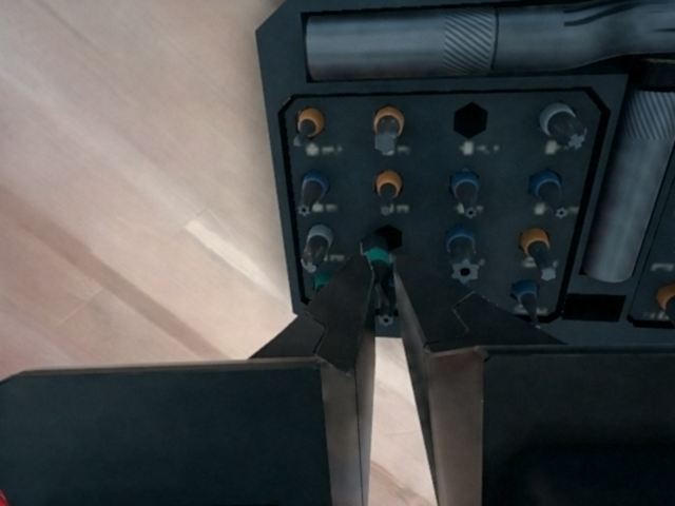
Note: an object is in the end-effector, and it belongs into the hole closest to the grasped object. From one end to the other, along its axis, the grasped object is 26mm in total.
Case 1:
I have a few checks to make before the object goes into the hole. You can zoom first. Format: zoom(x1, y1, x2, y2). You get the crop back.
zoom(320, 180, 460, 320)
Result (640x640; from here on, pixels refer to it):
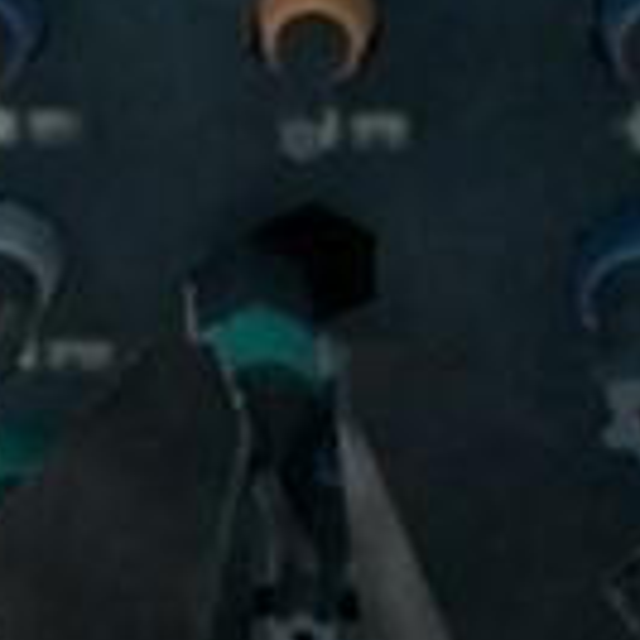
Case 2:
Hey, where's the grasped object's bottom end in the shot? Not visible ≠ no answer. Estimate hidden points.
(243, 291)
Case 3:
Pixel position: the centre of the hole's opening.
(313, 265)
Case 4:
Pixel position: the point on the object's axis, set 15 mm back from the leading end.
(267, 414)
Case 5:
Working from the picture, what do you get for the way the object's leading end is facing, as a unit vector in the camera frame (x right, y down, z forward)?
[-0.01, -0.43, 0.90]
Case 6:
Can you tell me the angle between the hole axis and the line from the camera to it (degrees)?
29.7
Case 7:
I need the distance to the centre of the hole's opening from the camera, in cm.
12.1 cm
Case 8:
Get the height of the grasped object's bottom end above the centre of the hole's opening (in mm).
1.3
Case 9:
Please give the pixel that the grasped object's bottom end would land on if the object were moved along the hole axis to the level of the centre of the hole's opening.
(245, 280)
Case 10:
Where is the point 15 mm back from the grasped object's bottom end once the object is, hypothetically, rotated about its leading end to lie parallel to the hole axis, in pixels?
(220, 440)
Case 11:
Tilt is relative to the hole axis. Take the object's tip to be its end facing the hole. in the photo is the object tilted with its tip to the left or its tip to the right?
left
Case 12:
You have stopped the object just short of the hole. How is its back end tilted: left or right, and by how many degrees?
Right, 8.3°
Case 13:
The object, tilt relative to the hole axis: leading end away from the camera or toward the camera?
away
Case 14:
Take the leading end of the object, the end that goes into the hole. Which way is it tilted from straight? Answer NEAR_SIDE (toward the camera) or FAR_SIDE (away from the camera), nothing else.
FAR_SIDE
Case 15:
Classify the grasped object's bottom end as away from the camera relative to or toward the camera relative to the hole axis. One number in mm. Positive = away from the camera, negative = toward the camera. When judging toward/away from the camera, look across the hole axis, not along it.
1.5
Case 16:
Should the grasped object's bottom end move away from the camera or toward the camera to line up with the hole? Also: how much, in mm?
1.5 mm toward
